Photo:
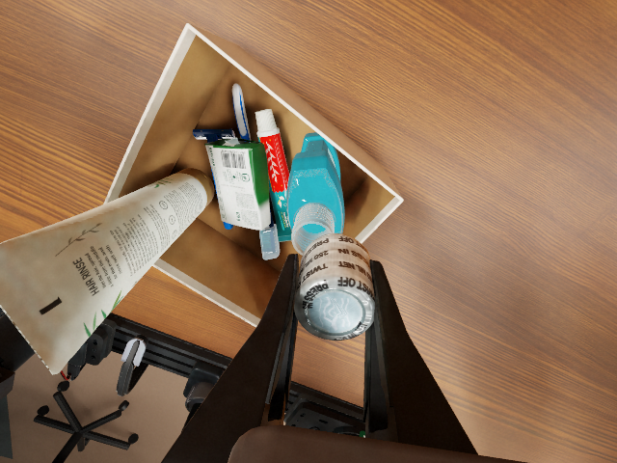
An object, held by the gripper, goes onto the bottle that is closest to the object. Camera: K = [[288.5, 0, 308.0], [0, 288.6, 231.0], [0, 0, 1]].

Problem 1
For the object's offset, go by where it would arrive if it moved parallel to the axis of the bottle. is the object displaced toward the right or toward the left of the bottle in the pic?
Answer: toward the right
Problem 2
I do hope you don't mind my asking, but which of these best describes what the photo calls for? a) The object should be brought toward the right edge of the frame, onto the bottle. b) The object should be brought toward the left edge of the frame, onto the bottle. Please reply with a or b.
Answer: b
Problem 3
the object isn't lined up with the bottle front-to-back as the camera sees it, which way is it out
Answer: forward, toward the camera
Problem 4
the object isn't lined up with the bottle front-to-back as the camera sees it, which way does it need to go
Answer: back, away from the camera
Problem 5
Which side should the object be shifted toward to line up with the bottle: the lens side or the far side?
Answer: the far side
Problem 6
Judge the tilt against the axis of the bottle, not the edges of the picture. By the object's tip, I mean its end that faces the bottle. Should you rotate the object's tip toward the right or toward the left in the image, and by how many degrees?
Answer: Toward the left, 1.6°
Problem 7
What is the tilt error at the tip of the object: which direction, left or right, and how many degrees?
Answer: Right, 1.6°
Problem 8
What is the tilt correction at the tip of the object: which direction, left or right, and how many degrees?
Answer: Left, 1.6°
